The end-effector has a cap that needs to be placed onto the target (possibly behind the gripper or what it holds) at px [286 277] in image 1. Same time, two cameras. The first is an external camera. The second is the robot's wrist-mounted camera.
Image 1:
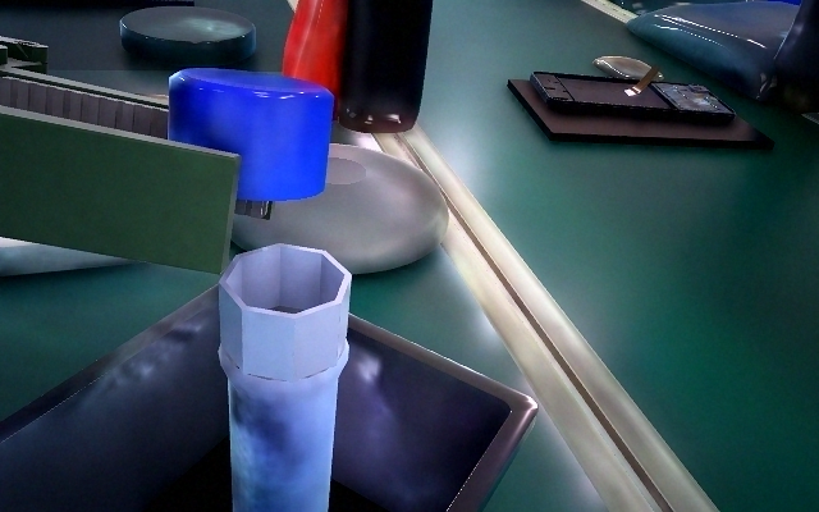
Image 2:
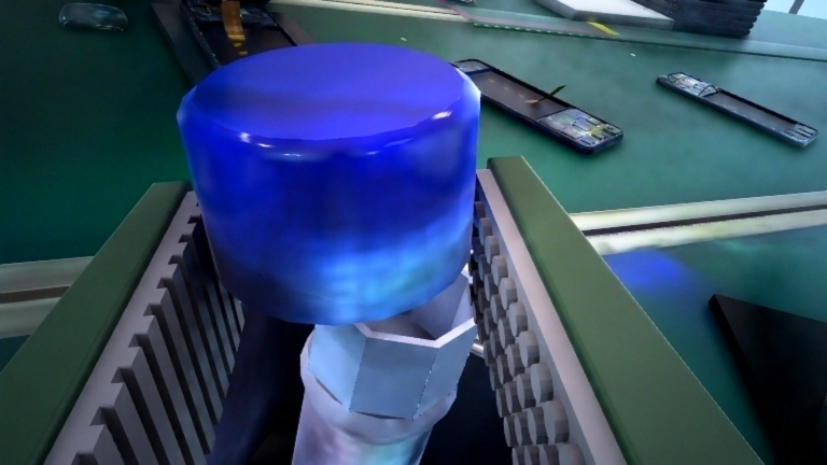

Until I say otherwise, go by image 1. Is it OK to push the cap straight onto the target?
Not yet. Swing the cap's upper end 4° left and 13° to the near side, pivoting on its lower end. Shift the cap 8.4 mm right and 14.8 mm to the near side. Then slide it straight on.
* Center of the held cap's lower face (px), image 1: (248, 178)
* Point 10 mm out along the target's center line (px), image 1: (287, 239)
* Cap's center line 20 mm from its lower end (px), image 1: (254, 87)
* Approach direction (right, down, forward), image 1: [-0.11, 0.84, 0.54]
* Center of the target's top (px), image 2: (403, 285)
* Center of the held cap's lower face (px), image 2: (345, 237)
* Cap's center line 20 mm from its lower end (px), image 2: (332, 95)
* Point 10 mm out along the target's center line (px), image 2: (416, 239)
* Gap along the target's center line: 16.6 mm
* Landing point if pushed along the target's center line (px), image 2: (327, 325)
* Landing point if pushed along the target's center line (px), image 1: (248, 242)
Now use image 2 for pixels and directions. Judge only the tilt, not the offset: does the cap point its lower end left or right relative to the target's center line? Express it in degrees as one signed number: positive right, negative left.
13
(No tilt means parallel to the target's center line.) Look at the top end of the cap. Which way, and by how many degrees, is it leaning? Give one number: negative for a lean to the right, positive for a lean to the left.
+13°
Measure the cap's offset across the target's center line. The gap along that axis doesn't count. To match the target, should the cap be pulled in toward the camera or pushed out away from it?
Pushed out
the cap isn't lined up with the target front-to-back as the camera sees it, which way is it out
forward, toward the camera
